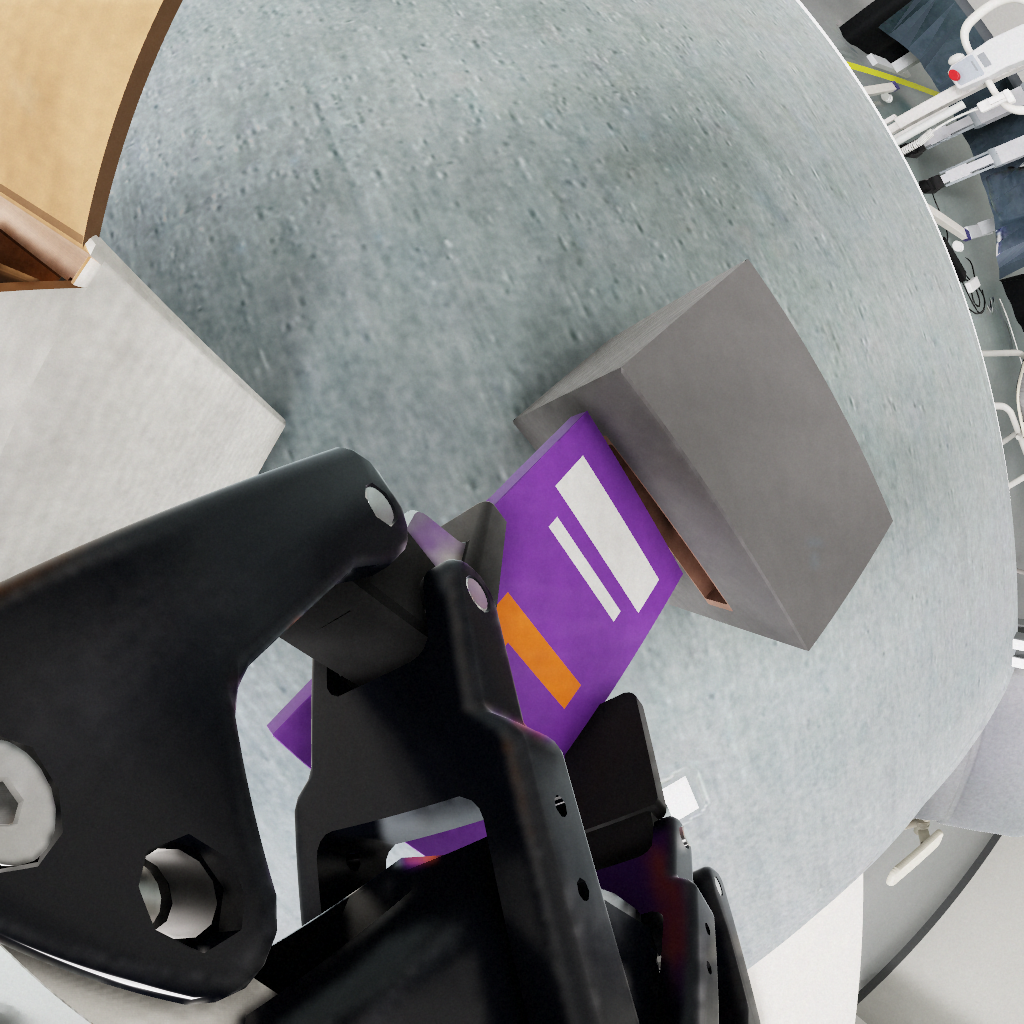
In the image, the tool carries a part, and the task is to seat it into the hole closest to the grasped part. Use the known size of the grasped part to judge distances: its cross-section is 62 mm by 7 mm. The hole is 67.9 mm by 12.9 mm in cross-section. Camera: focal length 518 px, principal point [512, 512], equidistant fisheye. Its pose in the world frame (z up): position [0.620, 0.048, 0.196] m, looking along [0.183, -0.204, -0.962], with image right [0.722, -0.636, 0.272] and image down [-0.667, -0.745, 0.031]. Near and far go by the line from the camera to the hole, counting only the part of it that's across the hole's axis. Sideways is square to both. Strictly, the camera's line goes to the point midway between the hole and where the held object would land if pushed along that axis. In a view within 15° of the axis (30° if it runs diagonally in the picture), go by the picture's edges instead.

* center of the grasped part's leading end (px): [631, 499]
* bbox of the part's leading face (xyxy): [570, 410, 683, 574]
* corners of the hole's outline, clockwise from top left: [593, 448], [611, 444], [727, 604], [705, 598]
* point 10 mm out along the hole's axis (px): [644, 550]
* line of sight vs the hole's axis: 69 deg
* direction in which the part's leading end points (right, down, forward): [0.58, -0.62, 0.53]
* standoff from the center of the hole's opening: 4.1 mm
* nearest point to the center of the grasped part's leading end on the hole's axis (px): [656, 538]
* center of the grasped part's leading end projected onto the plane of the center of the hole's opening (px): [640, 490]
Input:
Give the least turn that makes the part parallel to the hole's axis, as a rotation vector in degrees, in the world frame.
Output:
[0, -22, 1]
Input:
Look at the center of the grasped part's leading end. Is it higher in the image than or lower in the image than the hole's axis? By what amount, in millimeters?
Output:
13.9 mm higher
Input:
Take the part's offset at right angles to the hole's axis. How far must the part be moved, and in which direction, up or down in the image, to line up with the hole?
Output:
13.9 mm down
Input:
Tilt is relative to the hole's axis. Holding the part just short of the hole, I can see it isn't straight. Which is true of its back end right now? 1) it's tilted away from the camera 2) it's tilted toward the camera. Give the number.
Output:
2
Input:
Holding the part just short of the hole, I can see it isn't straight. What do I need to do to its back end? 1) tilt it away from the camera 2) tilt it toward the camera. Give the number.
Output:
1
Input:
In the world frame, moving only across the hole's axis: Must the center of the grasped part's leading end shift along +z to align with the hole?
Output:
no
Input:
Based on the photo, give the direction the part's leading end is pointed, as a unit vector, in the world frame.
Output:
[0.93, -0.02, -0.37]
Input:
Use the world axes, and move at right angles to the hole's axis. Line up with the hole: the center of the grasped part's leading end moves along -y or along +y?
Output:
-y
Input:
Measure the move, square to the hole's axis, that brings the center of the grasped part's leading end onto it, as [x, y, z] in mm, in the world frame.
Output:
[0.0, -16.3, -2.9]
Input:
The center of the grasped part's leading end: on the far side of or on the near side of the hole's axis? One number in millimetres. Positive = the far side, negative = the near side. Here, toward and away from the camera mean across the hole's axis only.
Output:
-9.1
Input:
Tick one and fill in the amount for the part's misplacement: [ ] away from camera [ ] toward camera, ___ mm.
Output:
Toward camera, 9.1 mm
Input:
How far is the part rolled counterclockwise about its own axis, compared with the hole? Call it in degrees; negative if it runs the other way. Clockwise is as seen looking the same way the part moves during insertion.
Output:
-7
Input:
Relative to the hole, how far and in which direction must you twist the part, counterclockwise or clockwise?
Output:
Twist it 7° counterclockwise.
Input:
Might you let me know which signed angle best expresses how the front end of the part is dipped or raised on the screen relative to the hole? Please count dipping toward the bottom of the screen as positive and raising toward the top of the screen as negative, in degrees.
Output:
-7°
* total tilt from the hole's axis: 22 deg
